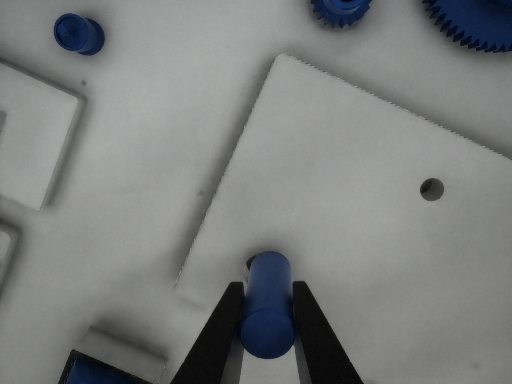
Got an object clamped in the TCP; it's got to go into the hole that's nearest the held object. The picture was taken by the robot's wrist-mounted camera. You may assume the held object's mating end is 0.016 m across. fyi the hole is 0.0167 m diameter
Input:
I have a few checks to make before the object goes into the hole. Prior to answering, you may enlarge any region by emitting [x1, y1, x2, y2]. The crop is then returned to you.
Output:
[200, 170, 370, 340]
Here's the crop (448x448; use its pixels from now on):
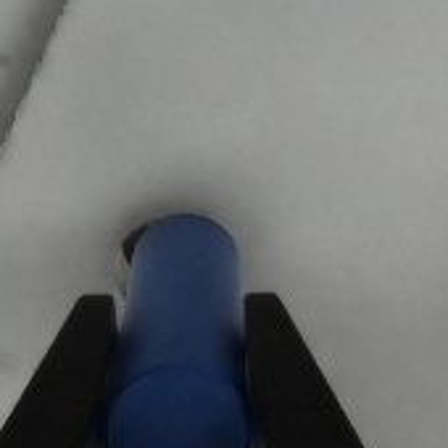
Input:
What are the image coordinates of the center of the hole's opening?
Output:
(169, 270)
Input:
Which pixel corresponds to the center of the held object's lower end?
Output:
(186, 263)
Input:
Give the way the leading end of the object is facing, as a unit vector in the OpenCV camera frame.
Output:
[0.05, -0.19, 0.98]
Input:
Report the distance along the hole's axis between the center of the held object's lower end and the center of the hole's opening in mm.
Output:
5.6 mm
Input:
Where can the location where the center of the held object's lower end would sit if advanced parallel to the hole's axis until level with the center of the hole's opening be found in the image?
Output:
(186, 249)
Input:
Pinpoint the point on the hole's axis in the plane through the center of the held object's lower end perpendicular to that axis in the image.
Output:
(168, 284)
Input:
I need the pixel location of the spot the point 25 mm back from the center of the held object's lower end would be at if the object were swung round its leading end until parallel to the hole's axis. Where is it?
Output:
(183, 335)
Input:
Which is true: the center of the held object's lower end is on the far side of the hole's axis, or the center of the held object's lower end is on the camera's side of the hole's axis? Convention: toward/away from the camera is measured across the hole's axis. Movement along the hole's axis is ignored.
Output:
Camera's side
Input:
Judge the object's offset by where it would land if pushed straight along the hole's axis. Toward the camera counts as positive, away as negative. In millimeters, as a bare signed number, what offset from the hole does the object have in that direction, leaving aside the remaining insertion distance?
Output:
3.6
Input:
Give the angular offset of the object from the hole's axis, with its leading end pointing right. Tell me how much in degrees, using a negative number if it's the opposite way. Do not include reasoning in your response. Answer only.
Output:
0.2
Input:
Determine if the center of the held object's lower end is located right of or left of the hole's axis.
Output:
Right
